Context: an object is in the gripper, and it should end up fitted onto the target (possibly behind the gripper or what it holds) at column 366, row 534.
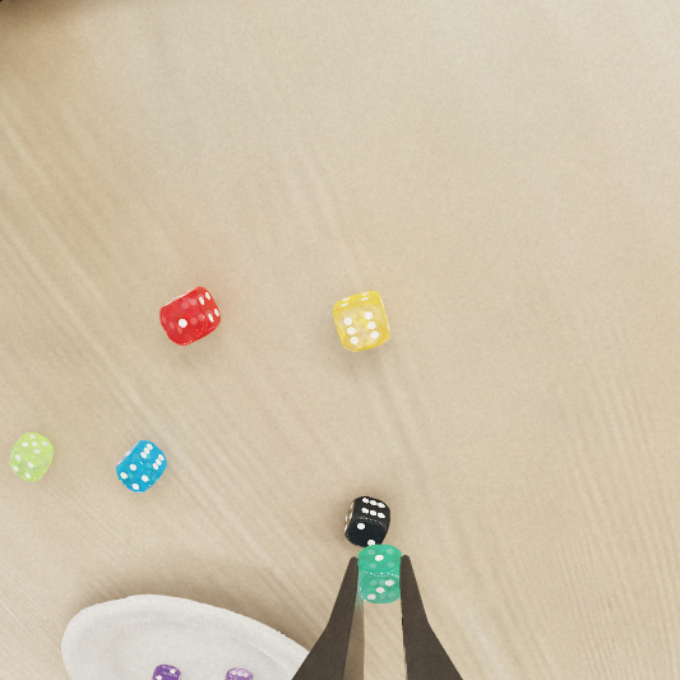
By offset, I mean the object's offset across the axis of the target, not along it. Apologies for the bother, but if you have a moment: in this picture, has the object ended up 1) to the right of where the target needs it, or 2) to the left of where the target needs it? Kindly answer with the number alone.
1
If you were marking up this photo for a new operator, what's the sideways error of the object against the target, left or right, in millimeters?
Right, 5.3 mm
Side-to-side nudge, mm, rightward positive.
-5.3 mm
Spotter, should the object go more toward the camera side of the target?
No
